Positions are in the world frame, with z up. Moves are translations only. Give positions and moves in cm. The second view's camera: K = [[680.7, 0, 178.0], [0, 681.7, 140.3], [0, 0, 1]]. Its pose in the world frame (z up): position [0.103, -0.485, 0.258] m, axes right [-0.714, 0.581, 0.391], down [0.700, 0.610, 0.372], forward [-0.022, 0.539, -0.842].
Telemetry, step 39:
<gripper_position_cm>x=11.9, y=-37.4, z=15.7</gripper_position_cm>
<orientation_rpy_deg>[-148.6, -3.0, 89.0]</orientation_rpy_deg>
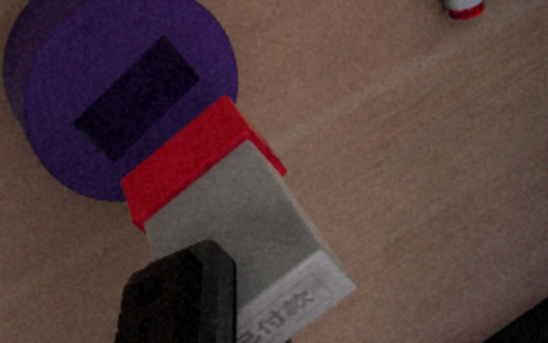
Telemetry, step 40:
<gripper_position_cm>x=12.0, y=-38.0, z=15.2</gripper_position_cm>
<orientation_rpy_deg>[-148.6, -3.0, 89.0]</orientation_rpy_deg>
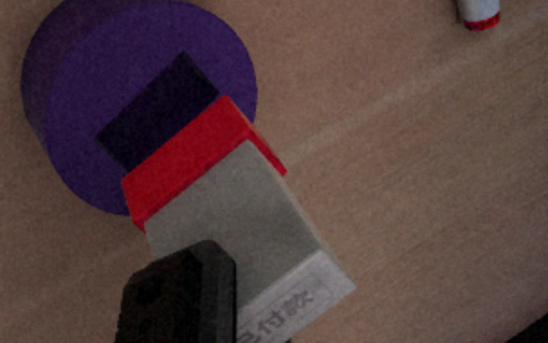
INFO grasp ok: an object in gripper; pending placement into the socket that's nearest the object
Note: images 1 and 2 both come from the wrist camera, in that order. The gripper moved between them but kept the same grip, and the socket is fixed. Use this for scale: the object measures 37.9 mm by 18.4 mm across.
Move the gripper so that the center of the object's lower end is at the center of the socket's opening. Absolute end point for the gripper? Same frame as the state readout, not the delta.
x=11.8, y=-37.7, z=11.7
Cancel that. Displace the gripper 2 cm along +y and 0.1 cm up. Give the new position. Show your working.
Now at x=12.0, y=-38.0, z=15.2
Move by x=0.0, y=2.0, z=0.1
x: 12.0 + 0.0 = 12.0
y: -38.0 + 2.0 = -36.0
z: 15.2 + 0.1 = 15.3
Final answer: x=12.0, y=-36.0, z=15.3
